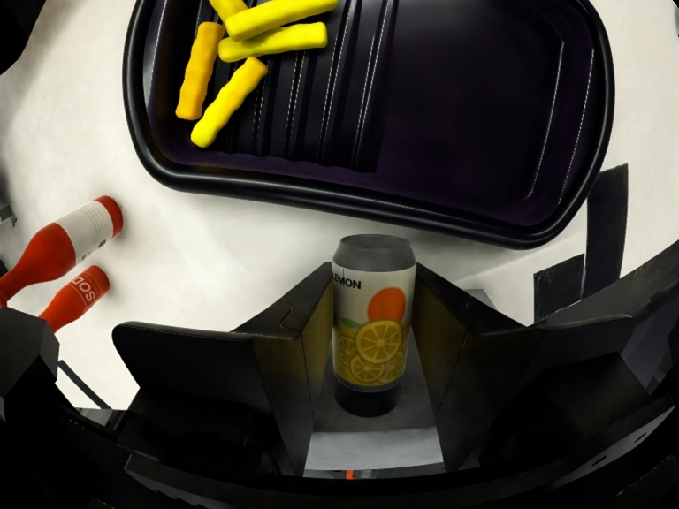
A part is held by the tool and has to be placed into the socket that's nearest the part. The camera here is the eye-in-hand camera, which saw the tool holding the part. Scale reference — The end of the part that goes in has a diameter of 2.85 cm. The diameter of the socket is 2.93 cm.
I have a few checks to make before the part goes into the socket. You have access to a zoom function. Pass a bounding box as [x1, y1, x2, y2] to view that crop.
[230, 210, 510, 490]
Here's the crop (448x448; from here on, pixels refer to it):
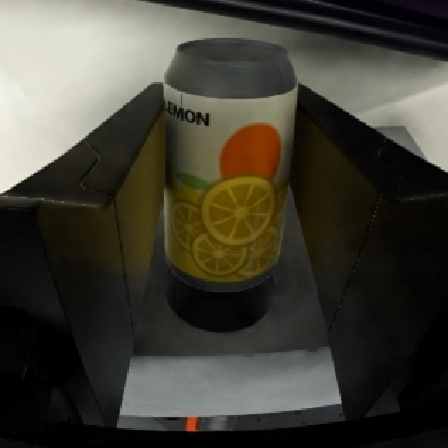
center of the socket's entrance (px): (220, 285)
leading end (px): (221, 257)
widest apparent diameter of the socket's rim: 111 px
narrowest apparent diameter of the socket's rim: 87 px
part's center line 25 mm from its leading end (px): (226, 169)
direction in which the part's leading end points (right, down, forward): [0.00, 0.97, 0.25]
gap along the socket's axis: 9.6 mm
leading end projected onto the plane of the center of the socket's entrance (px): (219, 280)
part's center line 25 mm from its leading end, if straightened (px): (229, 183)
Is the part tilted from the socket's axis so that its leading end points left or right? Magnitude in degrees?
2° right
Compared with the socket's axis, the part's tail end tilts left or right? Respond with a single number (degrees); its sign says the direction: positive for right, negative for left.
-2
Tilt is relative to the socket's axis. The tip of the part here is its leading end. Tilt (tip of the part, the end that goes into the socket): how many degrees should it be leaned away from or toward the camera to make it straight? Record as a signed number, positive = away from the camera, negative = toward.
12°
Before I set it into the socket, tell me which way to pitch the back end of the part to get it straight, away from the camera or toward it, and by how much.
Toward the camera by 12°
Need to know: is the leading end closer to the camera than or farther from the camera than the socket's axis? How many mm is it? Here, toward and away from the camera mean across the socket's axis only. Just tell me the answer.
1.8 mm farther
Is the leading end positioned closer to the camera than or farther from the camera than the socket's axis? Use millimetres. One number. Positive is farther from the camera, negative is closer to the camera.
1.8
